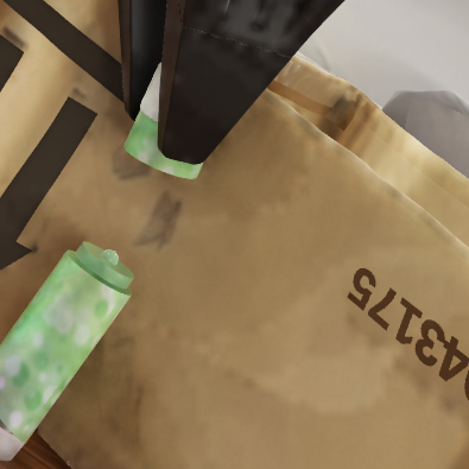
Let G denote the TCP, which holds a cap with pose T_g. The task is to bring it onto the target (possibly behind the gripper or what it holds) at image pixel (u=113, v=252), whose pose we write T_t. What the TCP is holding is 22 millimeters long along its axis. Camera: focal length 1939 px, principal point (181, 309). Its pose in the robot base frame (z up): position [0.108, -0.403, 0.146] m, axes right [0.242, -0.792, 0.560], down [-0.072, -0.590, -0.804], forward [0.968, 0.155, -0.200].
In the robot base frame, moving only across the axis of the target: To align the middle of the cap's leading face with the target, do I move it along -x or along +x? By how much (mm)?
2 mm -x
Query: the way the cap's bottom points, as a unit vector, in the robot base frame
[0.13, -0.15, -0.98]
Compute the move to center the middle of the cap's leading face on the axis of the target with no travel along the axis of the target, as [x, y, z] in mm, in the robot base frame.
[-1.8, -3.4, 0.0]
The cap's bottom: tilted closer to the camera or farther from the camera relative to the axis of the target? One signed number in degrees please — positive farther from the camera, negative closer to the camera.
5
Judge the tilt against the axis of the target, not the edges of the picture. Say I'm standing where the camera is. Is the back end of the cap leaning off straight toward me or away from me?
Toward
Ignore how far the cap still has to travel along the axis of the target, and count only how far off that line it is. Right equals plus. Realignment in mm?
3 mm
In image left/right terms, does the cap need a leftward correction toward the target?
No
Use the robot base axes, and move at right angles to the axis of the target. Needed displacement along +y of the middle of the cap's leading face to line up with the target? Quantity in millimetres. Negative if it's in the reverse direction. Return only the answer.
-3
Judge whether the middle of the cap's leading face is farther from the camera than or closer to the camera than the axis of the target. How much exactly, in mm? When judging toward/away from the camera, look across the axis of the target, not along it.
2 mm farther
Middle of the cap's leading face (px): (160, 161)
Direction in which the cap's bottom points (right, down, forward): [-0.40, 0.87, 0.29]
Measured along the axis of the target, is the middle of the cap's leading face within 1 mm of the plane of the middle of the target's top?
No
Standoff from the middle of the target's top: 24 mm
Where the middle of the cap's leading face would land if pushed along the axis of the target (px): (104, 243)
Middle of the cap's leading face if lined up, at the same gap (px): (170, 170)
